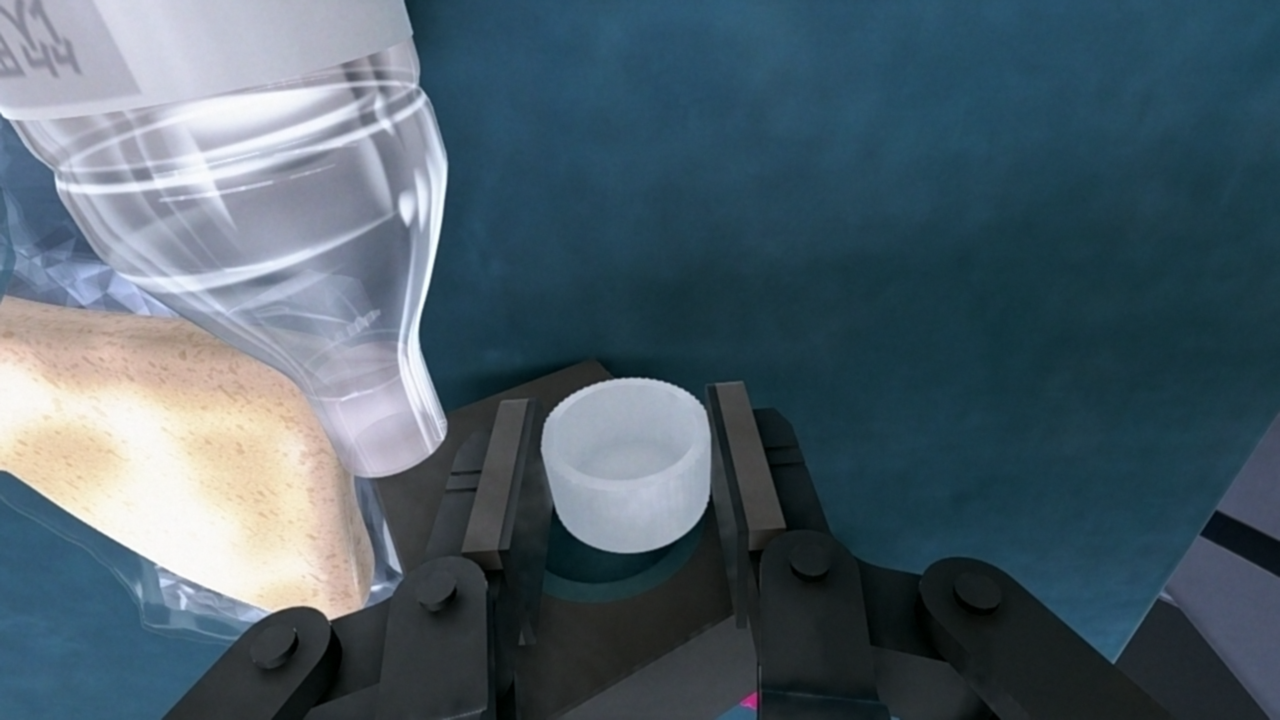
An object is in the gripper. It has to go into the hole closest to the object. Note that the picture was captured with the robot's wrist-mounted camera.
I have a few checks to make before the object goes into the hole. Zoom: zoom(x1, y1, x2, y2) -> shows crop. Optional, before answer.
zoom(370, 280, 810, 720)
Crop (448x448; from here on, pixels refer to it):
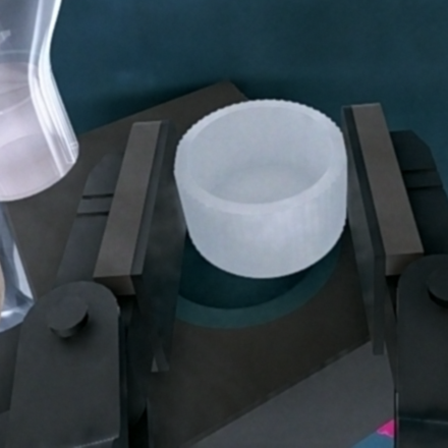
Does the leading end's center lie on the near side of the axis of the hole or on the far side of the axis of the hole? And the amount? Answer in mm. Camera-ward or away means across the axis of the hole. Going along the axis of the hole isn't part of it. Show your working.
Leading end at (267, 218), hole at (238, 239)
Gap along the axis ≈ 7.1 mm
Pushed straight in, it lands at (270, 243)
Its miss has a component of 9.5 px to the near side
Scale that way ≈ 3.74 px/mm
Offset = 9.5 / 3.74 = 2.5 mm
=> Near side, 2.5 mm
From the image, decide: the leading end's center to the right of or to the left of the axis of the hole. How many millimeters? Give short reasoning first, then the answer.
Leading end at (267, 218), hole at (238, 239)
Gap along the axis ≈ 7.1 mm
Pushed straight in, it lands at (270, 243)
Its miss has a component of 31.4 px right
Scale that way ≈ 4.94 px/mm
Offset = 31.4 / 4.94 = 6.4 mm
=> Right, 6.4 mm
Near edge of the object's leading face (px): (277, 281)
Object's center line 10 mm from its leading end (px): (263, 181)
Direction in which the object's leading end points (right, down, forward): [0.07, 0.82, 0.57]
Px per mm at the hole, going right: 4.9
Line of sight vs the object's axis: 44°
